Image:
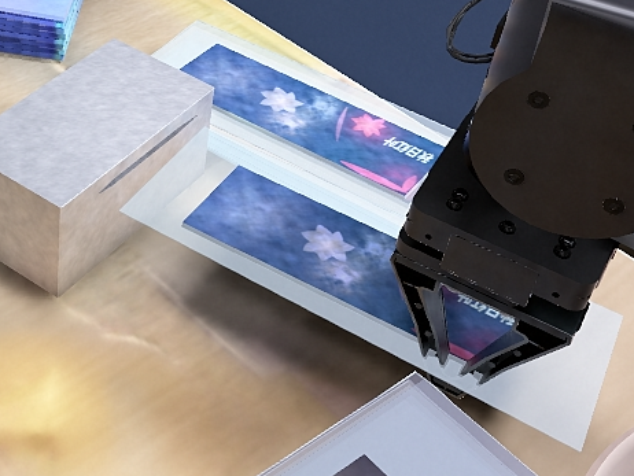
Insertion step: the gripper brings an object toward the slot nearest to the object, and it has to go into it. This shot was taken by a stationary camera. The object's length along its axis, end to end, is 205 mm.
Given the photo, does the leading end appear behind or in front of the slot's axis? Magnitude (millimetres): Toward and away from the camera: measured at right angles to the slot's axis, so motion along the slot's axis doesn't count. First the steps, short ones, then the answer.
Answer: Leading end at (162, 166), slot at (150, 152)
Gap along the axis ≈ 9.8 mm
Pushed straight in, it lands at (145, 156)
Its miss has a component of 1.9 px toward the viewer
Scale that way ≈ 0.93 px/mm
Offset = 1.9 / 0.93 = 2.0 mm
Answer: 2.0 mm in front
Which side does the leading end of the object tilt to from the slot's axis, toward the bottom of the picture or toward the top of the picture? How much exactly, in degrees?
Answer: 2 degrees down
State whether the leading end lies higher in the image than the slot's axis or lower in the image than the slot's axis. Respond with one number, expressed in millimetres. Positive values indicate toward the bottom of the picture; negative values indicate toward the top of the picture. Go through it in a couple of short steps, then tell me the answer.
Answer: Leading end at (162, 166), slot at (150, 152)
Gap along the axis ≈ 9.8 mm
Pushed straight in, it lands at (145, 156)
Its miss has a component of 6.0 px toward the bottom of the picture
Scale that way ≈ 2.17 px/mm
Offset = 6.0 / 2.17 = 2.8 mm
Answer: 2.8
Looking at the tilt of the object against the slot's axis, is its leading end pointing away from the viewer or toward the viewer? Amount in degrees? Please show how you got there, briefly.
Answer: If it were straight, the object would be seen about 65° from end-on
It's seen about 71° from end-on
Its tail end leans 71 - 65 = 6° away from the viewer, so its leading end points toward the viewer
Answer: 6 degrees toward
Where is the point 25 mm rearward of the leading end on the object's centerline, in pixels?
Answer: (210, 189)
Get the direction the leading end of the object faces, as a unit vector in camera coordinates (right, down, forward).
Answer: [-0.83, -0.39, 0.39]
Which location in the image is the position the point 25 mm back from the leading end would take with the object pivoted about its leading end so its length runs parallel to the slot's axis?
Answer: (207, 190)
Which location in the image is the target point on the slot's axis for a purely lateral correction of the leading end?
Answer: (167, 161)
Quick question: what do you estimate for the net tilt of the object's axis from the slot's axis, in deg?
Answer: 6
